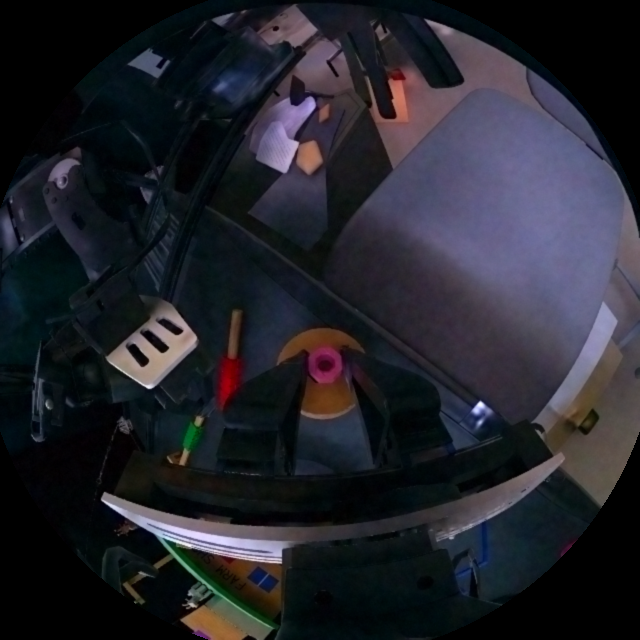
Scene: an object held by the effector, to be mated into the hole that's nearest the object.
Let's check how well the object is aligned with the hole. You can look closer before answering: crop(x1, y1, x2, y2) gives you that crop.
crop(270, 330, 370, 430)
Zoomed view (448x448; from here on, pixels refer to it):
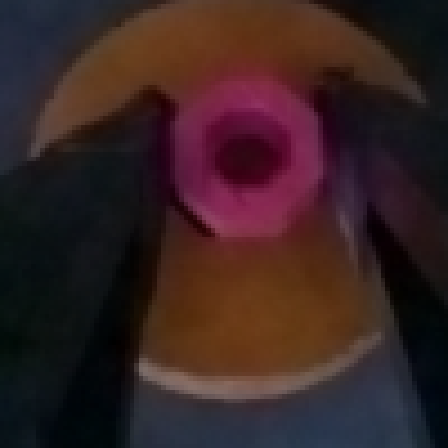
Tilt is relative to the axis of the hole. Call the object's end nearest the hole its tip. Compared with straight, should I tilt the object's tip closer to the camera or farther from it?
Closer to the camera.
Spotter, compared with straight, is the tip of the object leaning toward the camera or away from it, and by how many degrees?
Away from the camera, 7°
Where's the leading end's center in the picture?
[247, 170]
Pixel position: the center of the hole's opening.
[235, 172]
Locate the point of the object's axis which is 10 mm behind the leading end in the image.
[247, 153]
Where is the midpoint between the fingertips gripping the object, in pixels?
[243, 103]
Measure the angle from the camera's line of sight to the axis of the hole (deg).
21
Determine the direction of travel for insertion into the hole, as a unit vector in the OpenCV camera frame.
[0.03, 0.54, 0.84]
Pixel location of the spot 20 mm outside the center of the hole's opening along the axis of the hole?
[233, 117]
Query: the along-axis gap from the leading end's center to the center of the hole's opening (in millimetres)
3.2
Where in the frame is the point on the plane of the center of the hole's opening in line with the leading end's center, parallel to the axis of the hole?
[247, 178]
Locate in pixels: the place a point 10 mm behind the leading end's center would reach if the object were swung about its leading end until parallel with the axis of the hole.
[247, 144]
